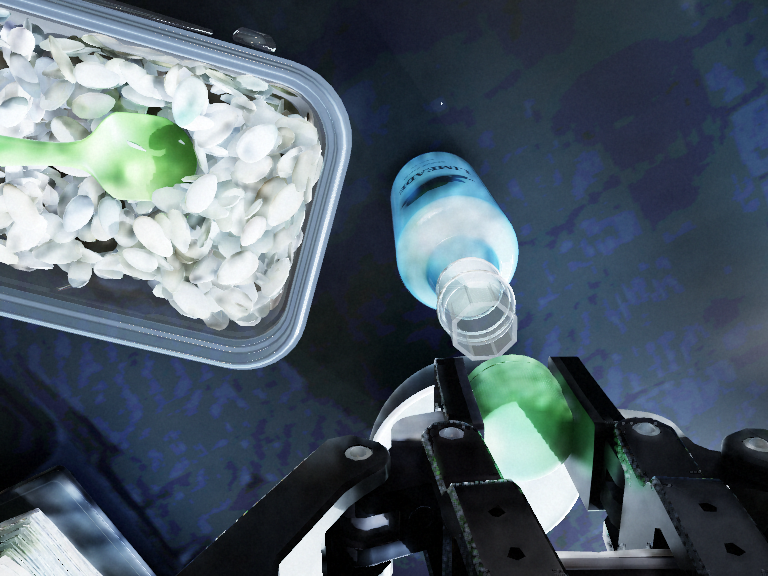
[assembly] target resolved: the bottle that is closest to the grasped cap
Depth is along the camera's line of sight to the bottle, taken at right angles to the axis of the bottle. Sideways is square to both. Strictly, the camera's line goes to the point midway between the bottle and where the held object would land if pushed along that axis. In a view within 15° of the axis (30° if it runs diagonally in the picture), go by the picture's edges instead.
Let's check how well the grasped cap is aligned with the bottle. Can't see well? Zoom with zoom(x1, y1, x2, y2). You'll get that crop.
zoom(400, 230, 630, 460)
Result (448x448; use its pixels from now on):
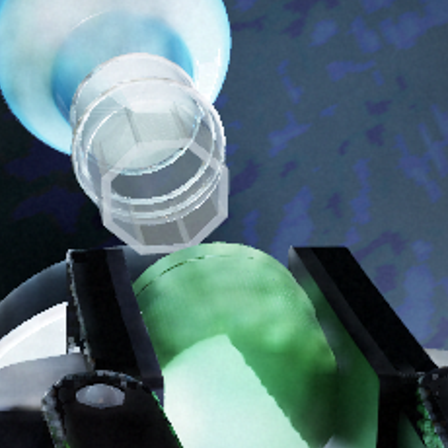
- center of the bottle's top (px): [165, 197]
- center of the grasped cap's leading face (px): [211, 324]
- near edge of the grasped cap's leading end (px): [183, 247]
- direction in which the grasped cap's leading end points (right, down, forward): [-0.01, -0.40, 0.91]
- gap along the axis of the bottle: 31 mm
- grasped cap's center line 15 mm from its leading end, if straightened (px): [235, 391]
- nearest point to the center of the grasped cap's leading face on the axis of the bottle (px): [203, 302]
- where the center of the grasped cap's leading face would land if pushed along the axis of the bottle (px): [172, 217]
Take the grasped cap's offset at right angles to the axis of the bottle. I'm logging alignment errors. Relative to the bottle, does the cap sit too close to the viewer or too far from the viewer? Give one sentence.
It sits too far from the viewer.
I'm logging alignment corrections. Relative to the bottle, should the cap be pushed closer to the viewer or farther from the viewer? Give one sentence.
It should be pushed closer to the viewer.
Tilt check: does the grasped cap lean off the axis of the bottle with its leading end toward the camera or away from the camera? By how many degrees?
toward, 1 deg
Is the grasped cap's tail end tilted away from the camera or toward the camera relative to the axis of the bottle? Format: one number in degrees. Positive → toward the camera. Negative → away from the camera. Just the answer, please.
-1
